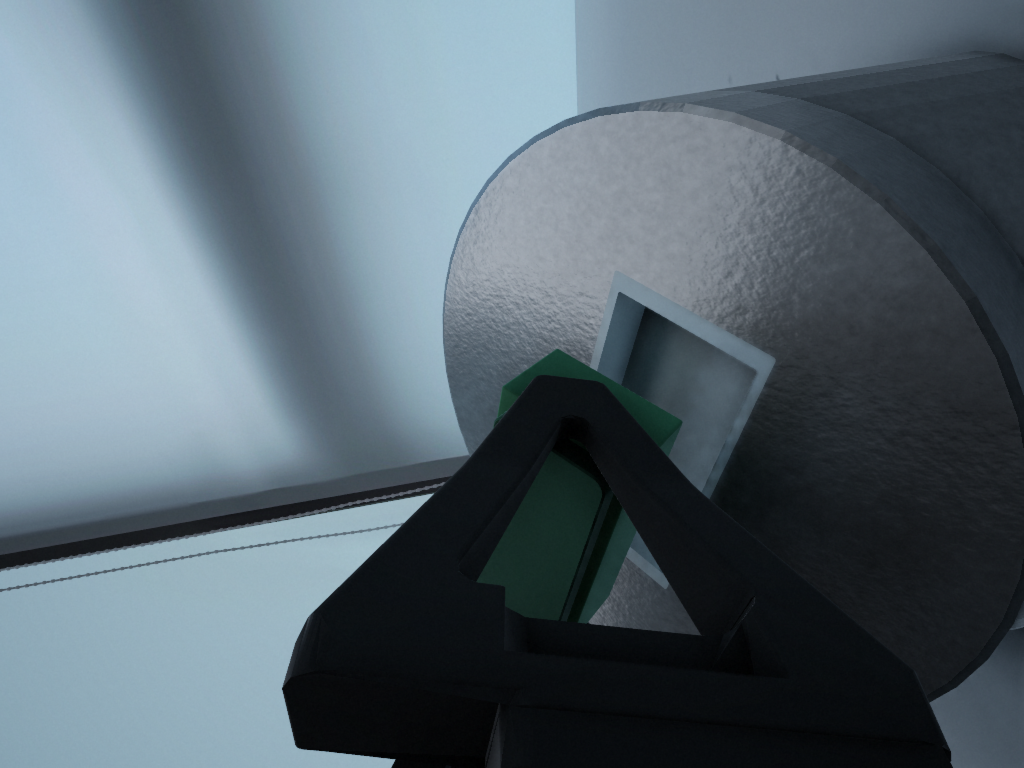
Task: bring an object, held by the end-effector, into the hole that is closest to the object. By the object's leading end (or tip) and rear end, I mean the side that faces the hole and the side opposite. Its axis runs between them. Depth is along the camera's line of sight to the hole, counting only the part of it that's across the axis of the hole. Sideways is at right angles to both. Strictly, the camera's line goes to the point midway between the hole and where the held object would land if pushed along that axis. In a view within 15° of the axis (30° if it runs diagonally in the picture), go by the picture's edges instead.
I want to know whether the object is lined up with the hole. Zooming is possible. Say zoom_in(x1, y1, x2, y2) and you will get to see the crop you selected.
zoom_in(290, 30, 840, 580)
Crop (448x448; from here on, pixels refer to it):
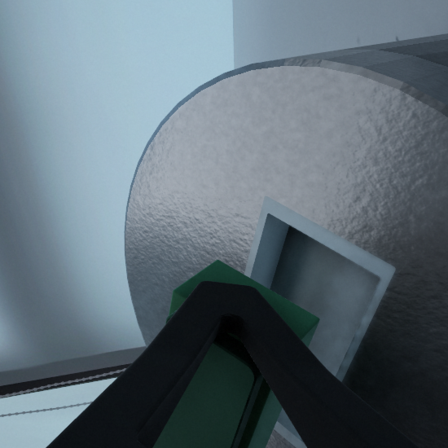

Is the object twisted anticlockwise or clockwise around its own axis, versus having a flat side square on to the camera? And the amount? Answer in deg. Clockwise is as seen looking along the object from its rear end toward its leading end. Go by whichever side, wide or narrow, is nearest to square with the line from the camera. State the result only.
Anticlockwise, 19 deg

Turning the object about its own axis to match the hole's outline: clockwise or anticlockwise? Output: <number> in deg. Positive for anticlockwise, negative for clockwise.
1

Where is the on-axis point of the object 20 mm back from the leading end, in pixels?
[200, 408]

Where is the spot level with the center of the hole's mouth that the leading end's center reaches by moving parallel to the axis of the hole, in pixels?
[271, 346]

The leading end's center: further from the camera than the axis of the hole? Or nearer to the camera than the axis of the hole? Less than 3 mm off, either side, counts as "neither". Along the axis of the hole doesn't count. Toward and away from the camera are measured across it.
Further

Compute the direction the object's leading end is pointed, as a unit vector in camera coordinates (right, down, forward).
[0.62, -0.43, 0.66]

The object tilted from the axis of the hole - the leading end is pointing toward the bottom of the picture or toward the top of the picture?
Up

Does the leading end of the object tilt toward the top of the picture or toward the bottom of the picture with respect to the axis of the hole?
Up

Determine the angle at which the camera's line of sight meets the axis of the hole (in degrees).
45 deg

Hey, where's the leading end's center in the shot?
[240, 369]

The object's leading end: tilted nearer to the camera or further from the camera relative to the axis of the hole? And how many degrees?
Further, 2 deg

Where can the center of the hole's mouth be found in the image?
[287, 336]
